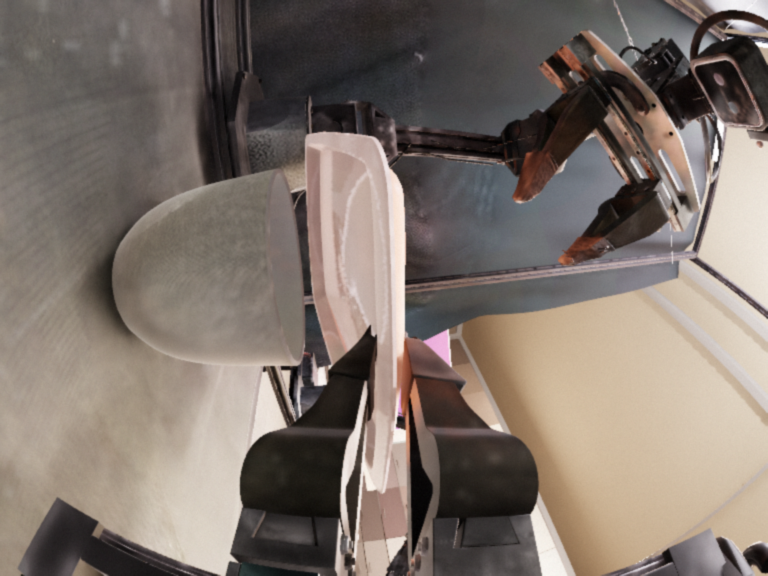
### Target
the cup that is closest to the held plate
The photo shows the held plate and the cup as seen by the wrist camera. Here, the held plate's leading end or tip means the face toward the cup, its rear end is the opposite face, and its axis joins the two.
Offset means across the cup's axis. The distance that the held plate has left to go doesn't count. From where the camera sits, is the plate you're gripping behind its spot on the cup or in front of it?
In front
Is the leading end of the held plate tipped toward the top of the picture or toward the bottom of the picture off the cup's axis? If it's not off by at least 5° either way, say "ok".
ok
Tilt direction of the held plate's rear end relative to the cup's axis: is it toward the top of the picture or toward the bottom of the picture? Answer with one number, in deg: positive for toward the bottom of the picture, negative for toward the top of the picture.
0
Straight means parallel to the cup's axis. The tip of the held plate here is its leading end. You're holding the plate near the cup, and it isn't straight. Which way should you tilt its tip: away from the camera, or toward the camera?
away
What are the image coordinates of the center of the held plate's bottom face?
(324, 266)
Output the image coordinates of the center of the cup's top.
(290, 266)
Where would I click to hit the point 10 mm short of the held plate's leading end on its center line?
(341, 264)
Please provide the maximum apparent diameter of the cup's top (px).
198
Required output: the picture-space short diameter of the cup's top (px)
31
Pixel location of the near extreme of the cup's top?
(270, 267)
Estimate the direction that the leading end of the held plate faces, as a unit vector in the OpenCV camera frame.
[-0.95, 0.11, -0.28]
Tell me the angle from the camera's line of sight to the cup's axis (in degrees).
82
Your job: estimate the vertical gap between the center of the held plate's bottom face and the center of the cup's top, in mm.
22
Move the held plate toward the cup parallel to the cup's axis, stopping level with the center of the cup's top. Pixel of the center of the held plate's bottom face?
(286, 270)
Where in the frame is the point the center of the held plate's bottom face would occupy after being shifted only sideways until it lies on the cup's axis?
(325, 262)
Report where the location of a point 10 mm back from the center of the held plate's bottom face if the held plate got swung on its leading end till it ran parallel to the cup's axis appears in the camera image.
(341, 264)
